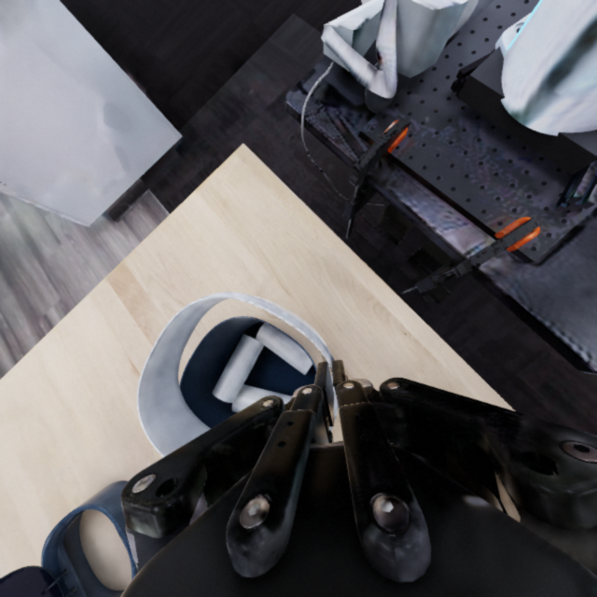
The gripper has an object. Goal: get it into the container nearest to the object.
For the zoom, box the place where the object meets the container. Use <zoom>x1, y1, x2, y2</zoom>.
<zoom>80, 150, 430, 500</zoom>
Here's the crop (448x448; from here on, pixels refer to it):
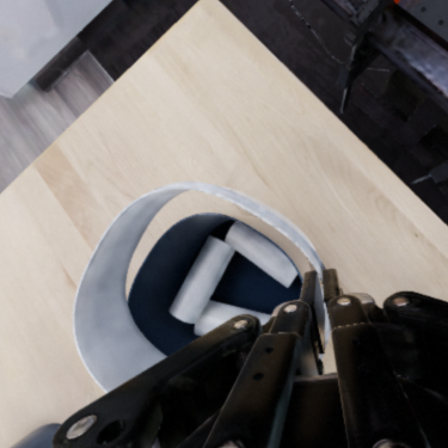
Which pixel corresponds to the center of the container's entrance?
(212, 307)
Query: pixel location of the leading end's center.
(220, 287)
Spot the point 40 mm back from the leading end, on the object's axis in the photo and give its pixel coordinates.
(195, 320)
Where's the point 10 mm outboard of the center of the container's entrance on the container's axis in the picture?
(207, 312)
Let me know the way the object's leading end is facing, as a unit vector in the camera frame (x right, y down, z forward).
[0.11, -0.06, 0.99]
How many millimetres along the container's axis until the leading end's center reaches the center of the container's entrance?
24.4 mm
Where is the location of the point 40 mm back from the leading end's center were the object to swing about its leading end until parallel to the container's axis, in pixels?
(191, 306)
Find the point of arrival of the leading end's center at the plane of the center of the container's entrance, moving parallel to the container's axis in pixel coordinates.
(232, 279)
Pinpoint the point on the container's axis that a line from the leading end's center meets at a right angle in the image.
(197, 319)
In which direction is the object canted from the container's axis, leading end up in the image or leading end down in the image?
up
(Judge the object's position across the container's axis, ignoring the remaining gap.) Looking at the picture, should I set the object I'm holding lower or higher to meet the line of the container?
lower
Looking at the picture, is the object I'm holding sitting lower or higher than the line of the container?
higher
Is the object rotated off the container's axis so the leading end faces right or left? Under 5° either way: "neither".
neither
